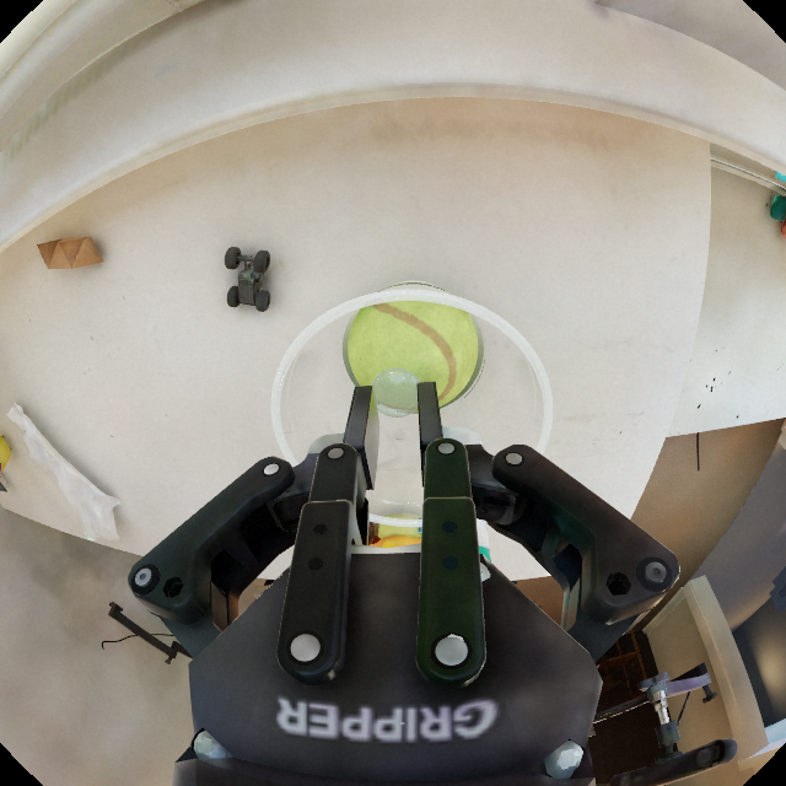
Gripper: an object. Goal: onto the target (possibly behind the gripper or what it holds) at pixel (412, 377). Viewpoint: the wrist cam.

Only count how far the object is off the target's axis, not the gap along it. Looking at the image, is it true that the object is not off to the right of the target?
Yes
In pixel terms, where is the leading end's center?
(396, 389)
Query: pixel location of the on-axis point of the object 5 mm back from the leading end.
(396, 395)
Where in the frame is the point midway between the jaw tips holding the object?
(397, 405)
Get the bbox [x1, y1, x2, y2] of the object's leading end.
[371, 366, 421, 411]
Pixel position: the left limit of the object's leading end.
(371, 388)
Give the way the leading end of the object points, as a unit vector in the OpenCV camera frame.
[0.03, -0.47, 0.88]
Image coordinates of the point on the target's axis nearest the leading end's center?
(412, 390)
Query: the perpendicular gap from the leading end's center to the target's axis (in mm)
6.1
